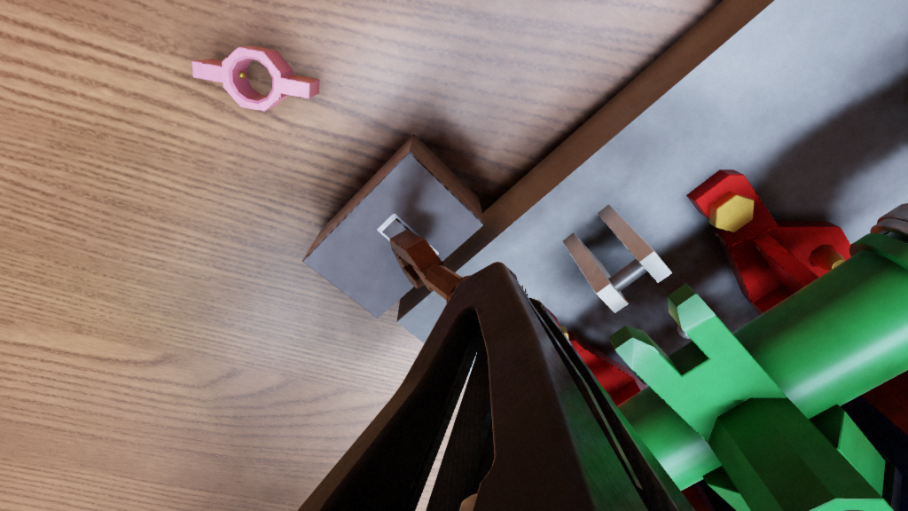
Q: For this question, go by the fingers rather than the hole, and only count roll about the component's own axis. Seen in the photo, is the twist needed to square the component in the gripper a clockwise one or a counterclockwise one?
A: It's a counterclockwise twist.
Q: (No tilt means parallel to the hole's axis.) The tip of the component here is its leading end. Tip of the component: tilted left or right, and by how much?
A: Left by 21°
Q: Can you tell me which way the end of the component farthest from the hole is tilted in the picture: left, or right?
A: Right
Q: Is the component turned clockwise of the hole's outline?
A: Yes.
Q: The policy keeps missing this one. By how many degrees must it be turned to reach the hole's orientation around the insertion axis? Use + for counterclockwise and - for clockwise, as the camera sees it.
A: 24°
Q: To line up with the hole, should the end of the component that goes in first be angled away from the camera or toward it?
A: toward
